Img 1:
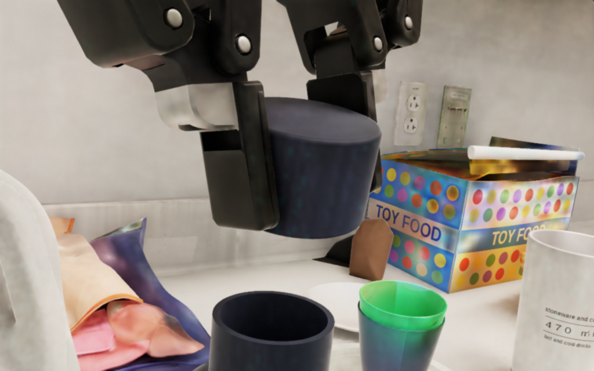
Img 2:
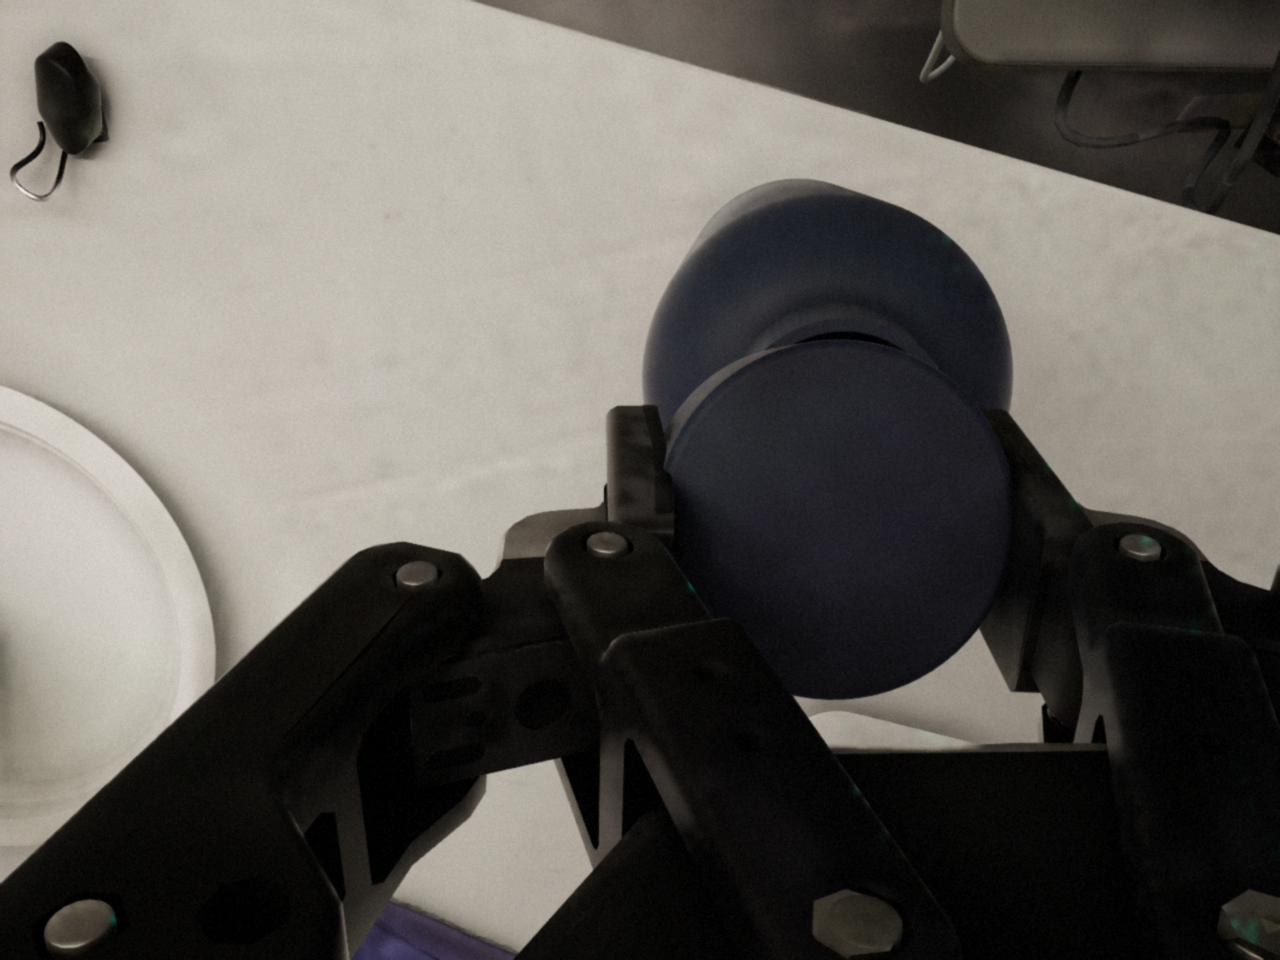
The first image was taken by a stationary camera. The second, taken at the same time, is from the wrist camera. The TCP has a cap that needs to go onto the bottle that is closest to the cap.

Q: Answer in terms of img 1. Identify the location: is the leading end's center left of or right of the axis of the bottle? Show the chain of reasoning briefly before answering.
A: Leading end at [293, 206], bottle at [273, 314]
Gap along the axis ≈ 31.9 mm
Pushed straight on, it lands at [284, 305]
Its miss has a component of 9.4 px right
Scale that way ≈ 3.28 px/mm
Offset = 9.4 / 3.28 = 2.9 mm
Final answer: Right
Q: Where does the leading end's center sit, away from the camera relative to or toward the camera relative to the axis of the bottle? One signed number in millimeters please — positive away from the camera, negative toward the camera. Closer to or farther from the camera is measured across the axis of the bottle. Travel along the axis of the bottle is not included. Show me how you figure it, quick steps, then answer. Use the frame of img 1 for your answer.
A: Img 1: leading end at [293, 206], bottle at [273, 314]
Img 2: leading end at [801, 499], bottle at [841, 431]
Let g be the gap along the axis, d the offset away from img 1's camera, and s the offset to the right in img 1
s ≈ 2.9 mm
In img 1 it looks 32.1 mm out along the axis: 0.91 g + 0.42 d = 32.1
In img 2 it looks -8.1 mm across the axis (right is positive): -0.93 d - 0.36 s = -8.1
Solving: g = 31.8 mm, d = 7.6 mm
Final answer: 7.6
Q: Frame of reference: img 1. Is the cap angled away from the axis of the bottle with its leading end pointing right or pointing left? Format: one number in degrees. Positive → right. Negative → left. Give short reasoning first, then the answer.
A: Leading end at [293, 206]
20 mm back along its center line: [303, 143]
If it were straight, that would be at [300, 140]
The difference has a component of 3.8 px right
At about 3.45 px/mm, that's 3.8 / 3.45 = 1.1 mm
Its back end leans asin(1.1 / 20) = 3° that way, so its leading end points left
Final answer: -3
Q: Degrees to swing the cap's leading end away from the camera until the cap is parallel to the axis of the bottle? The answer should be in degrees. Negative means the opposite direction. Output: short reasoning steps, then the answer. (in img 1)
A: If it were straight, the cap would be seen about 77° from end-on
It's seen about 66° from end-on
Its back end leans 77 - 66 = 11° toward the camera, so its leading end points away from the camera
Final answer: -11
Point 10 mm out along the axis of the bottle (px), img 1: [276, 283]
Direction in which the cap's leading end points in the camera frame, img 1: [-0.15, 0.91, 0.38]
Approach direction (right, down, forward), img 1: [-0.09, 0.98, 0.20]
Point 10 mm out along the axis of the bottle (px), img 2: [846, 445]
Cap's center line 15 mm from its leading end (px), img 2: [819, 511]
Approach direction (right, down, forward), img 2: [0.08, -0.25, 0.97]
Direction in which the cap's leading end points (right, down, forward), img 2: [-0.03, -0.08, 1.00]
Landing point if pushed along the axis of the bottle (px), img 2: [793, 448]
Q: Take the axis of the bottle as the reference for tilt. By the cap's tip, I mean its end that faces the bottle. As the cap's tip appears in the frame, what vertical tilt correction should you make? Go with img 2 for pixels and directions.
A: Tip tilted up
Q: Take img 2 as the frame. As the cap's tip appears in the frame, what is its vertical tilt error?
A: Tip tilted down
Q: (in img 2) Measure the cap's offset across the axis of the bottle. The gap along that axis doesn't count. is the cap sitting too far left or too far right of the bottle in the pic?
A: too far left
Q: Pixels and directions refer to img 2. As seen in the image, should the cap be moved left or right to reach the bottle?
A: Right
